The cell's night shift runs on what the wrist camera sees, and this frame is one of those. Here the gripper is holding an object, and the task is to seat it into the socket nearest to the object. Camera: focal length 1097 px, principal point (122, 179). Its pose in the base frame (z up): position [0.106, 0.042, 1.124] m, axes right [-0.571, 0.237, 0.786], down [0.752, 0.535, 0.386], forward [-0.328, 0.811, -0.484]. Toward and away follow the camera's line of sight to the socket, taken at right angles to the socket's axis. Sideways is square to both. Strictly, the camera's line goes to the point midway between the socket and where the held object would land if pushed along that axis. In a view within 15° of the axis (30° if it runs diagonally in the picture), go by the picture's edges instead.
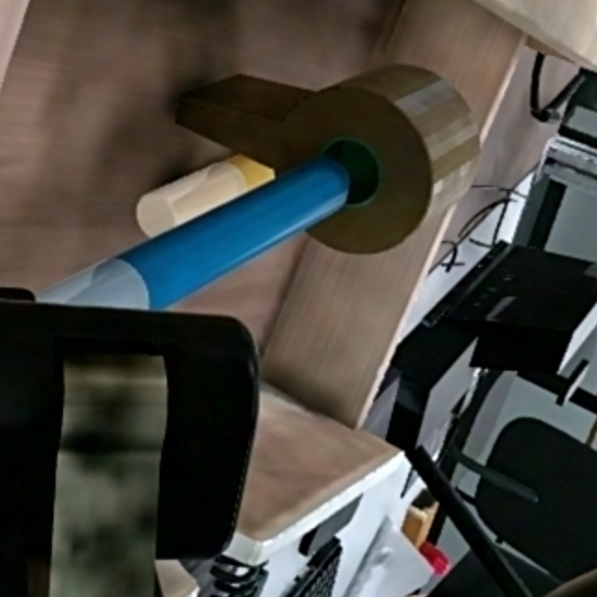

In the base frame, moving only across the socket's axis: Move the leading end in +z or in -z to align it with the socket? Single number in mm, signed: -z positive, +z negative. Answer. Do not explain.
-3.3
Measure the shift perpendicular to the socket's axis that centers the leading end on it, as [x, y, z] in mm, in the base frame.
[-2.1, -2.6, 3.3]
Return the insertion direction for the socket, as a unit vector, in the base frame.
[-0.78, 0.63, 0.00]
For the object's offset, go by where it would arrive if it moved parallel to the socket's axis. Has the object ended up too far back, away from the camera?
Yes
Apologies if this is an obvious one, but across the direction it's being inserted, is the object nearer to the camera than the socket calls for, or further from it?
further
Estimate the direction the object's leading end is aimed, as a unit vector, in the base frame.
[-0.78, 0.62, 0.02]
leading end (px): (329, 181)
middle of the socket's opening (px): (348, 172)
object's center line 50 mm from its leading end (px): (228, 234)
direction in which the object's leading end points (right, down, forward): [0.61, -0.25, 0.75]
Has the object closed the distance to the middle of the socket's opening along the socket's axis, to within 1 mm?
no
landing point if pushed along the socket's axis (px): (334, 178)
